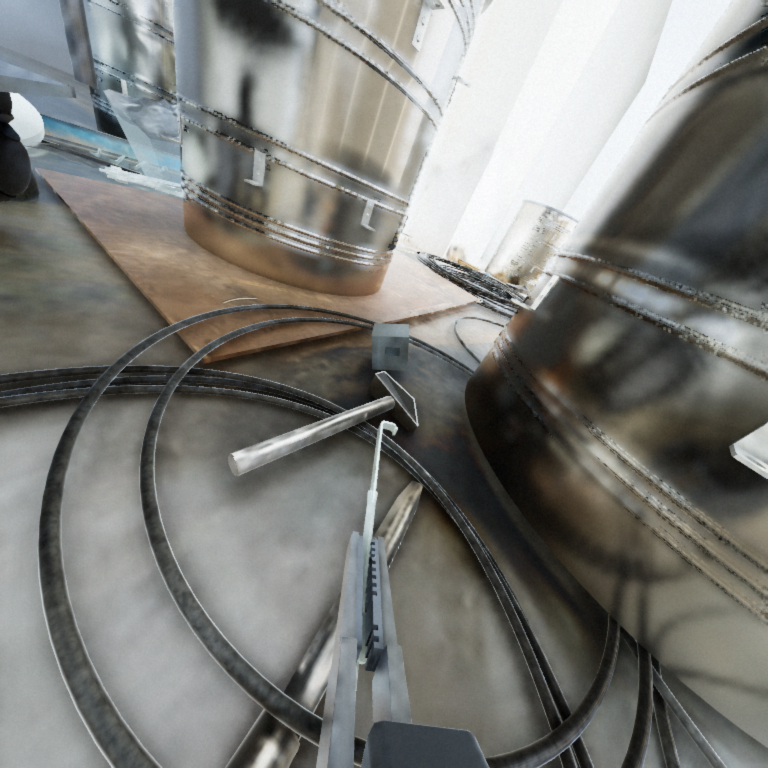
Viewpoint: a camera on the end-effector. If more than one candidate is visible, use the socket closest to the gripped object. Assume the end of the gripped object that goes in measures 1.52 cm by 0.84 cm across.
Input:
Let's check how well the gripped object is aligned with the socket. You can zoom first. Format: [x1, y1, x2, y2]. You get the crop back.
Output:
[280, 310, 450, 480]
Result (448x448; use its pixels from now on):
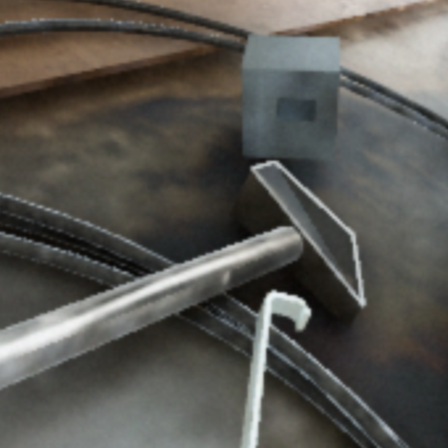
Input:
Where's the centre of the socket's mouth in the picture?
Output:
(295, 110)
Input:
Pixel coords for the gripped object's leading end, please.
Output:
(284, 302)
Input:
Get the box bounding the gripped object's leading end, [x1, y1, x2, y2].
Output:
[262, 288, 306, 315]
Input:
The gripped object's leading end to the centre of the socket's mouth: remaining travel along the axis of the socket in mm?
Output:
Unclear at this size: roughly 120 to 155 mm. A closer look would settle it.
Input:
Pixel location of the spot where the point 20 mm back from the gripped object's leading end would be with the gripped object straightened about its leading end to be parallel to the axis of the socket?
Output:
(281, 348)
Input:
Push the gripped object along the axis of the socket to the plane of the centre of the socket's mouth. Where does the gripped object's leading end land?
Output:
(297, 106)
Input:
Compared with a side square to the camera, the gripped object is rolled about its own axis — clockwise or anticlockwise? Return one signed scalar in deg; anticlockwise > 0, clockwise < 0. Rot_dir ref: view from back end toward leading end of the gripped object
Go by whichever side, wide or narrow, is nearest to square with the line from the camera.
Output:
-15
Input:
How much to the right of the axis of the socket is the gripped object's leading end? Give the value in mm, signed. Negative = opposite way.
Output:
1
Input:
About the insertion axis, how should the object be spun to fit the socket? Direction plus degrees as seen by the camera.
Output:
CCW 18°
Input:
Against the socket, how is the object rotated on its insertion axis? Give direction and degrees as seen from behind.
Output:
Clockwise 18°
